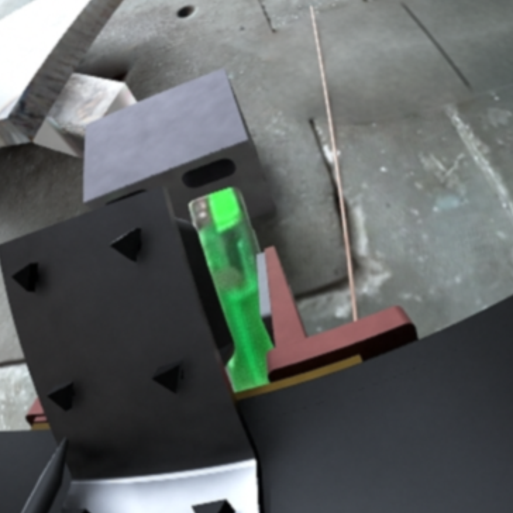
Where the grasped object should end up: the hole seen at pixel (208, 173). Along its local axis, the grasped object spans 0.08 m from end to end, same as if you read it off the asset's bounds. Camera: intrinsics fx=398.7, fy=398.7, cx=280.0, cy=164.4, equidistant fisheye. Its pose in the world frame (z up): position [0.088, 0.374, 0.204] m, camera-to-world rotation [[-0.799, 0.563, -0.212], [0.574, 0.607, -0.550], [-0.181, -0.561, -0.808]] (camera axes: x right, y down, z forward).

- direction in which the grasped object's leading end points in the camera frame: [-0.30, -0.83, 0.48]

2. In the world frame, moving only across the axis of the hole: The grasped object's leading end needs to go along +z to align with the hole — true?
no

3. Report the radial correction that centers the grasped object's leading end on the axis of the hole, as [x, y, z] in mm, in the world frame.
[2.9, -1.0, -15.5]
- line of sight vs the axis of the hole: 52°
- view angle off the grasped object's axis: 63°
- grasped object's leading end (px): (215, 199)
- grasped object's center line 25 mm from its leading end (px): (230, 256)

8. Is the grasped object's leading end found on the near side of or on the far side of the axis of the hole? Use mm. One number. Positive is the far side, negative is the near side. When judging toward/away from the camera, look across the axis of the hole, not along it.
-16

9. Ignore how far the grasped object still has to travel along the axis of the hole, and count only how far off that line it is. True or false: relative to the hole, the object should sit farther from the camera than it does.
True
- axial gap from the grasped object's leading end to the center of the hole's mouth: 25 mm

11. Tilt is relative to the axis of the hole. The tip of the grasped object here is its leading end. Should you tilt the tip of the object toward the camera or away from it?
away
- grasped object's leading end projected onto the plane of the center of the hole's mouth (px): (203, 152)
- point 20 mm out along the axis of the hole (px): (217, 208)
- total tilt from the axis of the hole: 7°
